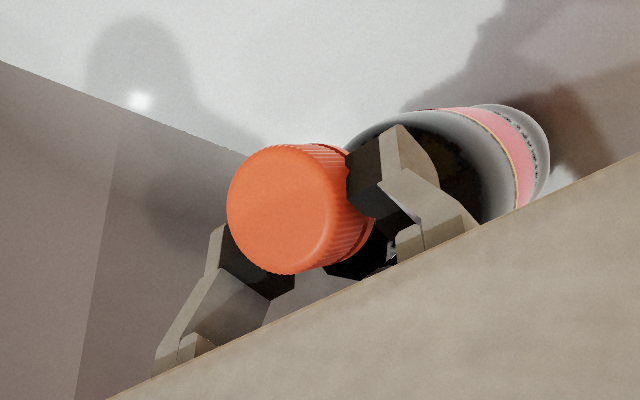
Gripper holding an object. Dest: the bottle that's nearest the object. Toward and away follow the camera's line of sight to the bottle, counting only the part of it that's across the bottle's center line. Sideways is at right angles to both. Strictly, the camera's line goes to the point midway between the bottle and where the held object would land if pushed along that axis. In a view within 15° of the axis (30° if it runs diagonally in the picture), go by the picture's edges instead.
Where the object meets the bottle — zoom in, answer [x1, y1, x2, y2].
[190, 90, 480, 380]
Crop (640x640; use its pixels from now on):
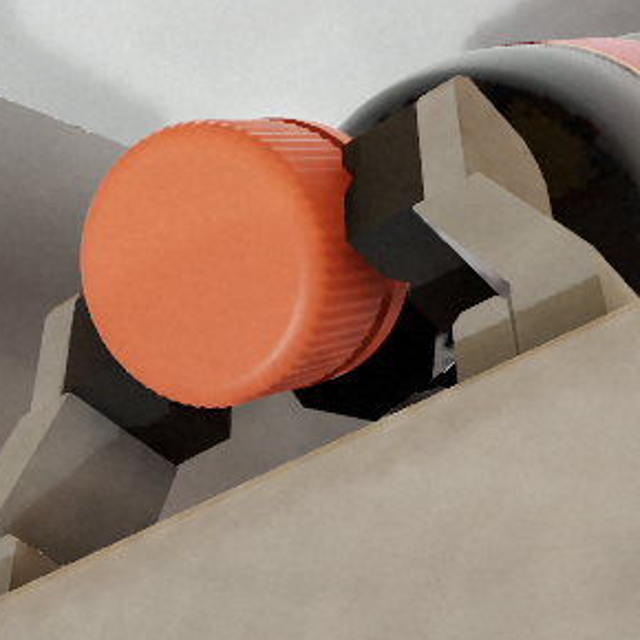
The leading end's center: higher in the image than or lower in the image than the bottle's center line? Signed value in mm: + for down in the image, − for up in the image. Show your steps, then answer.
Leading end at [288, 252], bottle at [346, 323]
Gap along the axis ≈ 11.5 mm
Pushed straight on, it lands at [328, 236]
Its miss has a component of 85.8 px up in the image
Scale that way ≈ 8.24 px/mm
Offset = 85.8 / 8.24 = 10.4 mm
Answer: -10.4
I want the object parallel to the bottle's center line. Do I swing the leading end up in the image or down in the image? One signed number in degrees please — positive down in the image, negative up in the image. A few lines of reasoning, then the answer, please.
Leading end at [288, 252]
20 mm back along its center line: [198, 264]
If it were straight, that would be at [205, 284]
The difference has a component of 20.3 px up in the image
At about 9.87 px/mm, that's 20.3 / 9.87 = 2.1 mm
Its back end leans asin(2.1 / 20) = 6° that way, so its leading end points down in the image
Answer: -6
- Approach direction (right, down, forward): [0.43, -0.16, 0.89]
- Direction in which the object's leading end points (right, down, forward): [0.46, -0.06, 0.89]
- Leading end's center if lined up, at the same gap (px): [307, 344]
